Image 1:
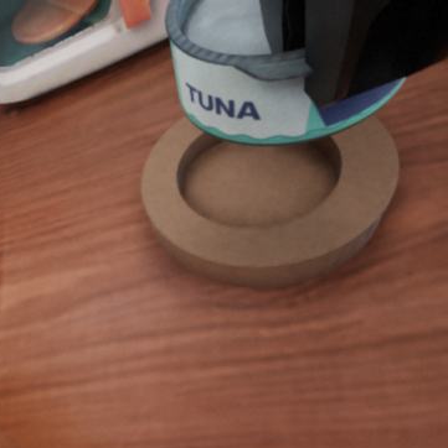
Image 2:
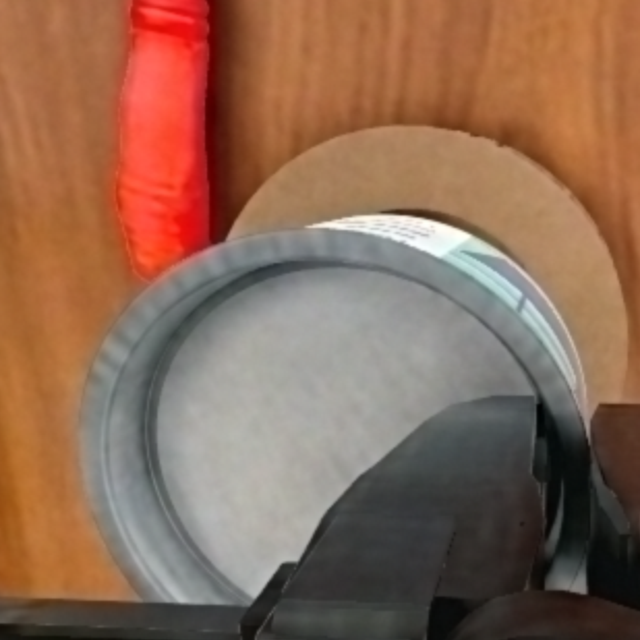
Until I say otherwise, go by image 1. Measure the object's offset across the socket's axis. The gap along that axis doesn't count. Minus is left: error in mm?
8.8 mm
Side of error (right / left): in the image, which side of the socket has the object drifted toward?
Right
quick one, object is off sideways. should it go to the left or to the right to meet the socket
to the left
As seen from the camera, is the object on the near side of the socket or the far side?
near
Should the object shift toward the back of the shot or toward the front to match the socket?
Toward the back
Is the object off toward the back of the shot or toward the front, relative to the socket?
Toward the front
